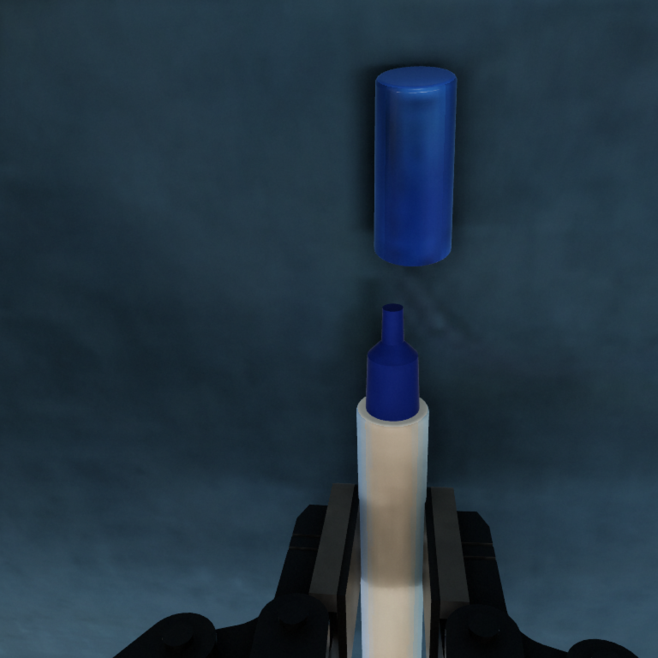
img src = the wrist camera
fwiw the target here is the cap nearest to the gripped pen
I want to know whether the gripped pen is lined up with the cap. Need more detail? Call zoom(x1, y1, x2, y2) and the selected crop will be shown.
zoom(230, 130, 520, 420)
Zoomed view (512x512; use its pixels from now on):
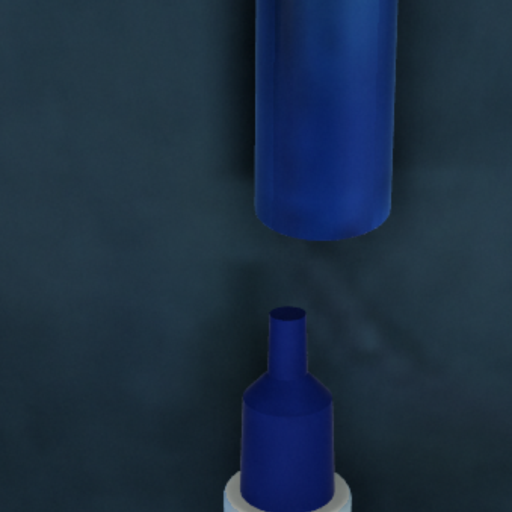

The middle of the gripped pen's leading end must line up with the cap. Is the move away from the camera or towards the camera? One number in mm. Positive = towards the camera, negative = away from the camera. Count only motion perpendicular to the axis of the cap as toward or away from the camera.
-3.9

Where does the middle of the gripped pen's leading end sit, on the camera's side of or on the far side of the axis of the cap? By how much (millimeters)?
3.9 mm to the camera's side

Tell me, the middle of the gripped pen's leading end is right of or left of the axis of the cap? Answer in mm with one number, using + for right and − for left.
-3.5

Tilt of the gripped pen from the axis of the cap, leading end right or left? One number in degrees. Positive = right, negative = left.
0

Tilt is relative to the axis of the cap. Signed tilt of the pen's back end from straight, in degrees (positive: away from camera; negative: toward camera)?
-11°

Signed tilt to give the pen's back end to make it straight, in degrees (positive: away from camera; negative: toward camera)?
+11°

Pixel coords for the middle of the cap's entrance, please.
(322, 207)

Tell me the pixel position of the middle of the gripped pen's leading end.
(287, 313)

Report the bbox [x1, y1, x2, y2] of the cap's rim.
[259, 178, 385, 238]

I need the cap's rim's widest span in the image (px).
126

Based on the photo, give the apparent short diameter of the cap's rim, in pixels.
61

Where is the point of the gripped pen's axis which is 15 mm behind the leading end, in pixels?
(287, 435)

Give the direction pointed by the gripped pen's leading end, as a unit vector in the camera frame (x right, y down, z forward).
[-0.04, -0.91, -0.41]

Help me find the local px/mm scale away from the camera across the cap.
4.6

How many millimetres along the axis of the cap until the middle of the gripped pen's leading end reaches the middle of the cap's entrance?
10.8 mm

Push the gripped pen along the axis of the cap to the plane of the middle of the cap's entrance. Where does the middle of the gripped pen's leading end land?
(287, 225)

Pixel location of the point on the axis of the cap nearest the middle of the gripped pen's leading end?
(320, 293)

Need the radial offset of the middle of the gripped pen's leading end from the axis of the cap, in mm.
5.3
